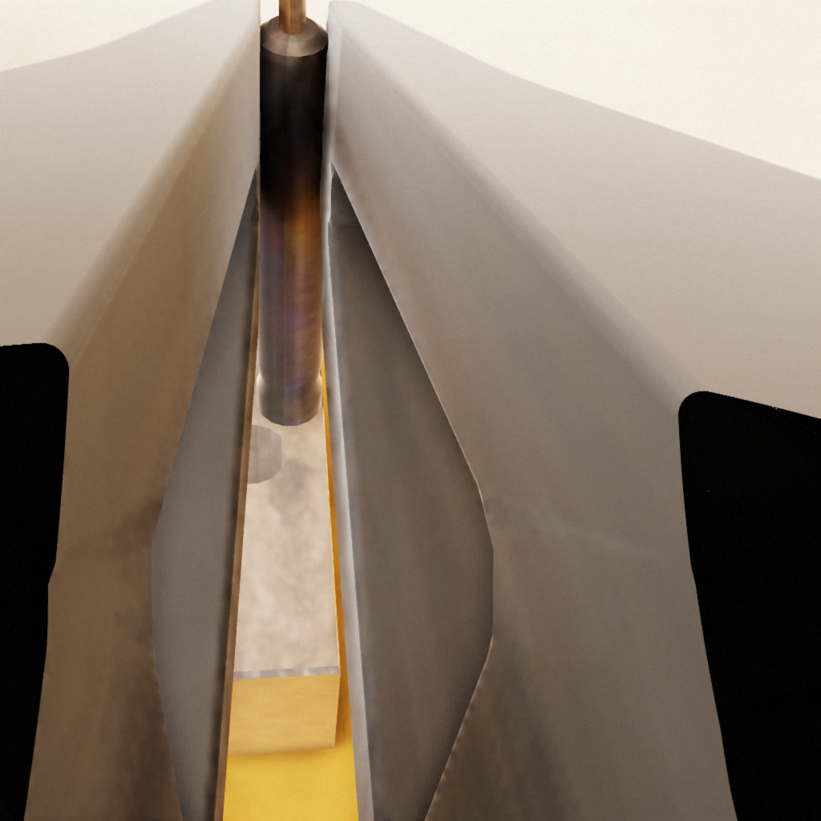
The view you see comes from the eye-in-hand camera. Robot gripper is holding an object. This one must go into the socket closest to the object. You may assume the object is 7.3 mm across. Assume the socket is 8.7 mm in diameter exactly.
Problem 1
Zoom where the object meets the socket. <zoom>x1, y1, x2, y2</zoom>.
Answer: <zoom>90, 150, 530, 590</zoom>
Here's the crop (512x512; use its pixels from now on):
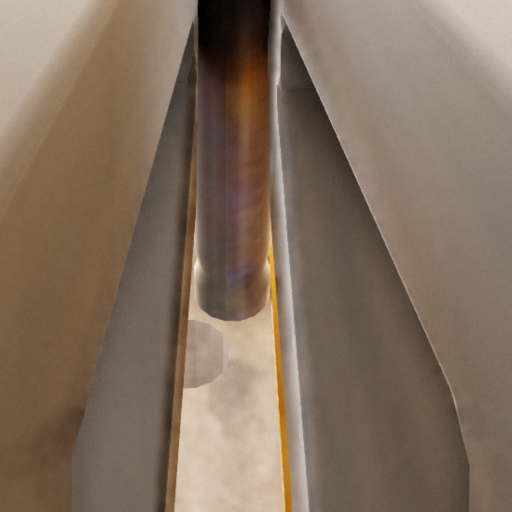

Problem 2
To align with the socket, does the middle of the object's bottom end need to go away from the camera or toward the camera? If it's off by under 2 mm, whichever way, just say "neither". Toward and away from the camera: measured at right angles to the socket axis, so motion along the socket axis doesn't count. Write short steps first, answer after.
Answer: Bottom at (232, 296), socket at (185, 353)
Gap along the axis ≈ 5.3 mm
Pushed straight in, it lands at (232, 330)
Its miss has a component of 21.3 px away from the camera
Scale that way ≈ 7.67 px/mm
Offset = 21.3 / 7.67 = 2.8 mm
Answer: toward

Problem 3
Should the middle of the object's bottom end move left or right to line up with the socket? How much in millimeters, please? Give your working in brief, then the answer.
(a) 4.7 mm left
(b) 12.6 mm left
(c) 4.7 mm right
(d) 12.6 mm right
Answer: Bottom at (232, 296), socket at (185, 353)
Gap along the axis ≈ 5.3 mm
Pushed straight in, it lands at (232, 330)
Its miss has a component of 47.0 px right
Scale that way ≈ 10.02 px/mm
Offset = 47.0 / 10.02 = 4.7 mm
Answer: a

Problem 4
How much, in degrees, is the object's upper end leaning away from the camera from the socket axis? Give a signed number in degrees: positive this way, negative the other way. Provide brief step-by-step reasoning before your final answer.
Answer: Bottom at (232, 296)
30 mm back along its center line: (232, 56)
If it were straight, that would be at (231, 42)
The difference has a component of 13.1 px toward the camera
At about 7.76 px/mm, that's 13.1 / 7.76 = 1.7 mm
Its upper end leans asin(1.7 / 30) = 3° that way, so its bottom points away from the camera
Answer: -3
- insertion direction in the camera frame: [-0.09, 0.66, 0.75]
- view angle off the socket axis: 39 degrees
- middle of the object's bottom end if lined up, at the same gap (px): (183, 318)
